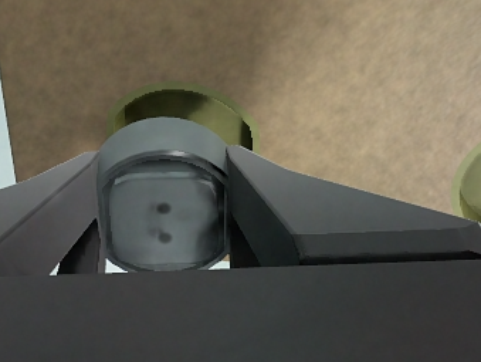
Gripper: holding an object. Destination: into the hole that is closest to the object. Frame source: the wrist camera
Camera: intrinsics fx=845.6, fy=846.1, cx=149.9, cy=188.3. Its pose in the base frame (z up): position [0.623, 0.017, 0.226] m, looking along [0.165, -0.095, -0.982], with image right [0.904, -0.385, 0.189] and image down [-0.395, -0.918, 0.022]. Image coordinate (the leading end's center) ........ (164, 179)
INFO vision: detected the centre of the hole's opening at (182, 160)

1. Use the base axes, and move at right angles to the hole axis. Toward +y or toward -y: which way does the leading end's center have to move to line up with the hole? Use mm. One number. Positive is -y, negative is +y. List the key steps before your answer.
Move to the right ≈ 1.7 mm, along [0.68, -0.71, 0.20]
Move away from the viewer ≈ 4.7 mm, along [-0.47, -0.63, -0.62]
y: 1.7 × -0.71 + 4.7 × -0.63 = -4.2 mm
Final answer: 4.2
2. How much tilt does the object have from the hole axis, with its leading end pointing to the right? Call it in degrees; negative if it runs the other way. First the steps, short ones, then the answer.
Leading end at (164, 179)
10 mm back along its center line: (164, 210)
If it were straight, that would be at (151, 209)
The difference has a component of 12.2 px to the right
At about 5.63 px/mm, that's 12.2 / 5.63 = 2.2 mm
Its rear end leans asin(2.2 / 10) = 13° that way, so its leading end points to the left
Final answer: -13
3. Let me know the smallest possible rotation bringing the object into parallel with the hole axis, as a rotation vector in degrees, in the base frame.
[-3, -10, -7]
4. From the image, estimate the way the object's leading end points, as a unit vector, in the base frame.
[0.37, 0.43, -0.82]
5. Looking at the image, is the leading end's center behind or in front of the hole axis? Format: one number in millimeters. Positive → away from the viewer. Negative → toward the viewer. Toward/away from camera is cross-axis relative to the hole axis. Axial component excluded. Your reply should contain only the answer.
-4.7
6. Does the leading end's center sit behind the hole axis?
no
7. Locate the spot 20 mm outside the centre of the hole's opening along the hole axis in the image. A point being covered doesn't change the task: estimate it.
(159, 215)
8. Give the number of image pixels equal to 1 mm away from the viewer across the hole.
4.1
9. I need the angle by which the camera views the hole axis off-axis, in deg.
34
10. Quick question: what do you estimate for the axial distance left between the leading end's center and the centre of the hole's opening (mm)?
15.3
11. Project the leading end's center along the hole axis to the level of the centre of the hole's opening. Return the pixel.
(182, 139)
